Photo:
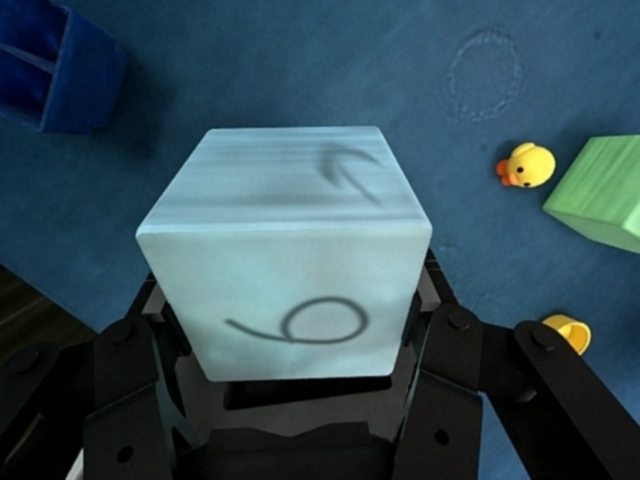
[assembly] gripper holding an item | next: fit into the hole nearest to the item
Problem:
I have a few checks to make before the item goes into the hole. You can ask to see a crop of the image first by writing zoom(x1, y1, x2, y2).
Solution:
zoom(90, 90, 480, 480)
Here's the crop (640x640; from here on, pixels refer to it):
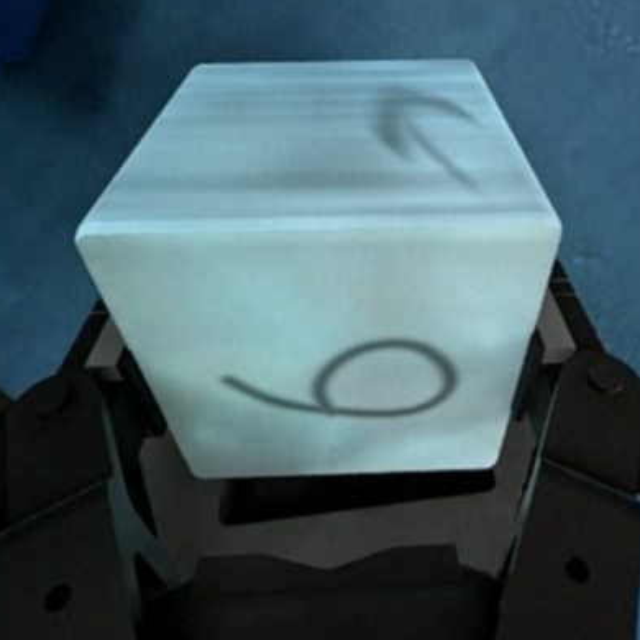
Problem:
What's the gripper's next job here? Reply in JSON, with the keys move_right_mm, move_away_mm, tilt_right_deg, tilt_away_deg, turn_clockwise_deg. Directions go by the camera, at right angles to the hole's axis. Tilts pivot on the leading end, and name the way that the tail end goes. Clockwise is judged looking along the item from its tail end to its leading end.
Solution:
{"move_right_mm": 0.4, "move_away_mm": -0.5, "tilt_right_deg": 0, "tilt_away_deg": -11, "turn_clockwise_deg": -5}
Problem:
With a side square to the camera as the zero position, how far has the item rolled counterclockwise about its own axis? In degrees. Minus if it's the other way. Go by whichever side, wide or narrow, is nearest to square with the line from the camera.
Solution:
-2.2
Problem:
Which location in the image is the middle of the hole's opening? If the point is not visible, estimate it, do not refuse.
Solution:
(349,375)
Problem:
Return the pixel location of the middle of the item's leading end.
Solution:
(346,353)
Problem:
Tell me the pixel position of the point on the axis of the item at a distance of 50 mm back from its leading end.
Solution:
(340,208)
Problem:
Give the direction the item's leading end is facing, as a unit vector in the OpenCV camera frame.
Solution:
[-0.01, 0.78, 0.63]
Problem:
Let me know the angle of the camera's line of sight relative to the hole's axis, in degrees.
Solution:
25.3°
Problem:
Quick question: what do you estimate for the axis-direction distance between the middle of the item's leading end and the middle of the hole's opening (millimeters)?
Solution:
13.2 mm
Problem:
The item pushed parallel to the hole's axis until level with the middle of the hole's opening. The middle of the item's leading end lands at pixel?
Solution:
(347,374)
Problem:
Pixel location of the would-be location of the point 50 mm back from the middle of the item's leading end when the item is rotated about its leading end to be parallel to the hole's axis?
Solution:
(342,238)
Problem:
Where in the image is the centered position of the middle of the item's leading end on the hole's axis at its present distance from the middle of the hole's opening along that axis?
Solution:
(348,355)
